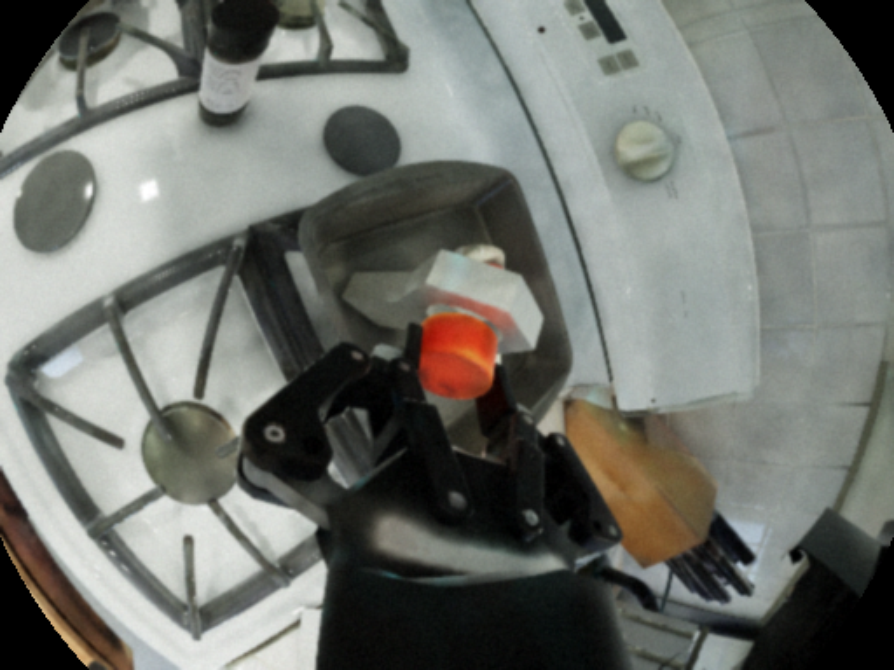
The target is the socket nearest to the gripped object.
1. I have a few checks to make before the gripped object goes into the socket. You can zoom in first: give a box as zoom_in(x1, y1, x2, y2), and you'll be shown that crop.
zoom_in(370, 240, 550, 420)
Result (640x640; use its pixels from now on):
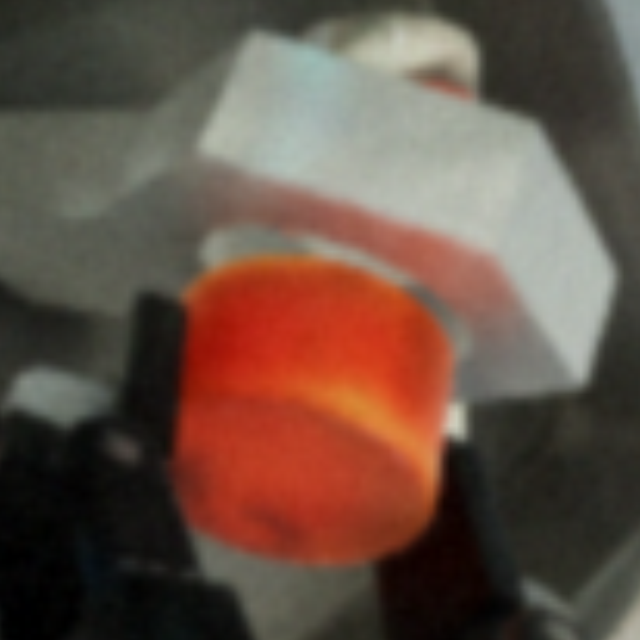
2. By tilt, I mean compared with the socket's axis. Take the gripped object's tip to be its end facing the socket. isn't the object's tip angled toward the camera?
no
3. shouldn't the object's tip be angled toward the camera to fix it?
yes
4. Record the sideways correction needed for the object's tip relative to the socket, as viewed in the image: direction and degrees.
Right, 6°
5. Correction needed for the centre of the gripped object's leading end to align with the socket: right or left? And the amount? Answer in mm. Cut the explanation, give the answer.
right, 0.3 mm
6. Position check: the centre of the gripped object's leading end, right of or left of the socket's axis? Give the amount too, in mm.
left, 0.3 mm
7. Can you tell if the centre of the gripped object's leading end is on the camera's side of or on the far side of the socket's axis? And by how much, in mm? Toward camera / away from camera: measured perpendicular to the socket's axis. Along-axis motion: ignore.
Hard to tell from this view: somewhere between 7.0 mm to the camera's side and 5.0 mm to the far side. I'd look again from closer, or from another side.
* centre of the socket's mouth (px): (334, 302)
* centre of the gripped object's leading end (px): (312, 352)
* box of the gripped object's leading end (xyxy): [174, 252, 454, 436]
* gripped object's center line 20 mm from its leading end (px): (285, 461)
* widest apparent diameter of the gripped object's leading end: 285 px
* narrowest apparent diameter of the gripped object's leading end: 176 px
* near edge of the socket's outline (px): (355, 250)
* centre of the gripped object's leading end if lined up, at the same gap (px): (313, 354)
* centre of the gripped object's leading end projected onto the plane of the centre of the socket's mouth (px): (333, 300)
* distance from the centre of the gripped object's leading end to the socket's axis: 0.6 mm
